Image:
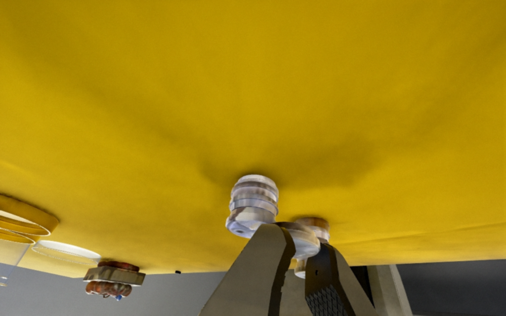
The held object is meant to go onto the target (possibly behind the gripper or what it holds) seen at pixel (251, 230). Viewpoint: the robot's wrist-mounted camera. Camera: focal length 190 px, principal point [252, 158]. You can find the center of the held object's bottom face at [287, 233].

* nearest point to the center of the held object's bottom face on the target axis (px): [250, 236]

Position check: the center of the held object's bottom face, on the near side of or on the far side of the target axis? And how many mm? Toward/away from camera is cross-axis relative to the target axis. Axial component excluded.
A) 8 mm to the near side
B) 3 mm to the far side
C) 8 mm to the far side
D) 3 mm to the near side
A

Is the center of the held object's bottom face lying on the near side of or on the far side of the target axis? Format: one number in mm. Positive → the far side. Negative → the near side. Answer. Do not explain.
-8

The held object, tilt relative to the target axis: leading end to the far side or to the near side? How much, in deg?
far side, 1.4°
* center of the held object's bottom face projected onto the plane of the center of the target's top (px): [287, 227]
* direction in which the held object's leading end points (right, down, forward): [0.12, -0.72, 0.68]
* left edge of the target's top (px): [225, 227]

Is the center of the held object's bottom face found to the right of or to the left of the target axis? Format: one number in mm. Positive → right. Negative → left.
17

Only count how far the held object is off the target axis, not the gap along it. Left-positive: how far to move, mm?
17 mm
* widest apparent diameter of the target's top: 53 px
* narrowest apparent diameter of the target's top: 20 px
